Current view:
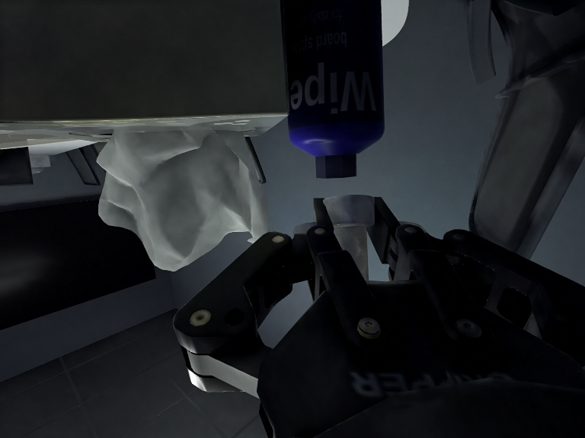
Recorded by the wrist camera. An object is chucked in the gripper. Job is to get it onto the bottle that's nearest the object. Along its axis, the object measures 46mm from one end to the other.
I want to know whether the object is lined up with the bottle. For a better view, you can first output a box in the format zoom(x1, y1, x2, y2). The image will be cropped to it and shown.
zoom(280, 140, 420, 280)
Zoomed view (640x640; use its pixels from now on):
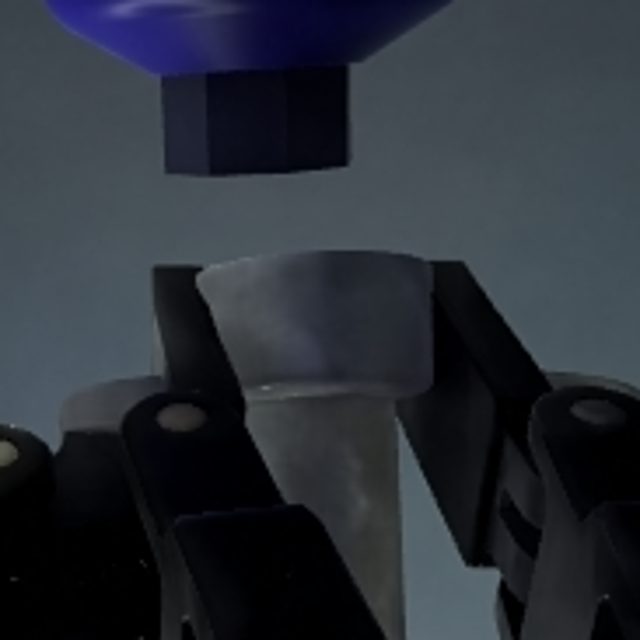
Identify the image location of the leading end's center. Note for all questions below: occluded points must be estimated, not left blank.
[311, 272]
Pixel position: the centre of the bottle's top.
[259, 167]
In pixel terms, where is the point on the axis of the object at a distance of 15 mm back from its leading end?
[316, 393]
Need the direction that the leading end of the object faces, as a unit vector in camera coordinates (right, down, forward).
[-0.02, -0.99, 0.12]
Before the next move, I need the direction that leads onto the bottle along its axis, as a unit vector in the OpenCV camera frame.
[-0.06, -0.98, -0.21]
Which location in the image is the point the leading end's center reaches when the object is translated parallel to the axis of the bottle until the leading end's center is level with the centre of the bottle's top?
[308, 165]
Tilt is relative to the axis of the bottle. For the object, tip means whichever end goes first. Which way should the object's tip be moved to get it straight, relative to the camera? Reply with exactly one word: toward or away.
toward
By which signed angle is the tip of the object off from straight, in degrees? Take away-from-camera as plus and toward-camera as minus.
+19°
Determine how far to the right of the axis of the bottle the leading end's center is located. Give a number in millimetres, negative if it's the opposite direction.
5.9
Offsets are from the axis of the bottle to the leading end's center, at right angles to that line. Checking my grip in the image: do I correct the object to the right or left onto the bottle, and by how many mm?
Left, 5.9 mm
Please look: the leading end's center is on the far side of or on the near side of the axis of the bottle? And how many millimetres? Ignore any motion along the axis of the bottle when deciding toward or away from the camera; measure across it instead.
Hard to tell from this view: probably between 5.0 mm to the near side and 18.0 mm to the far side. A closer look or another angle would help.
